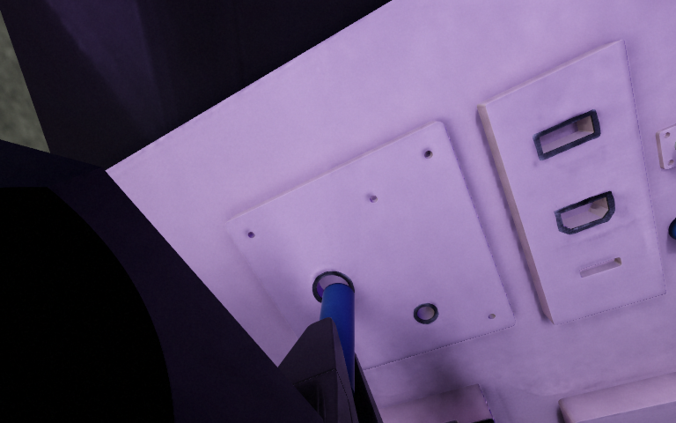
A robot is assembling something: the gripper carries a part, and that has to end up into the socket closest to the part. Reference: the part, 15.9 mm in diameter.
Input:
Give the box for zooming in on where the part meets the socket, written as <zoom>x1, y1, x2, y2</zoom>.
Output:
<zoom>300, 240, 400, 340</zoom>
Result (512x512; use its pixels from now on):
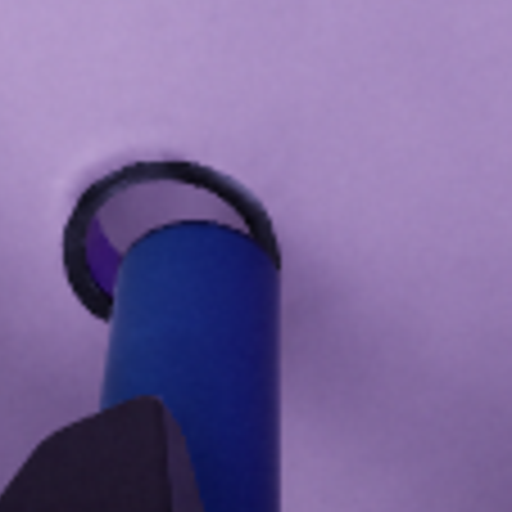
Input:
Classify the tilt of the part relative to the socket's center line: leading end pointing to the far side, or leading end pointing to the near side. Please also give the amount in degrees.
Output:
Near side, 6°
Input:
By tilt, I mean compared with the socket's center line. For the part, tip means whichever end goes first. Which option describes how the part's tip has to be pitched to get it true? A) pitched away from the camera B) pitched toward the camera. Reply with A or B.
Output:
A
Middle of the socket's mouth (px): (169, 254)
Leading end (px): (198, 280)
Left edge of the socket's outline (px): (83, 241)
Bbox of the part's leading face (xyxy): [117, 216, 280, 340]
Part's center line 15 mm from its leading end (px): (190, 398)
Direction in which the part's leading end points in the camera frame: [0.05, -0.44, 0.90]
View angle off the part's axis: 43°
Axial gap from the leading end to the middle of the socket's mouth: 3.5 mm
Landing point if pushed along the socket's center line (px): (201, 258)
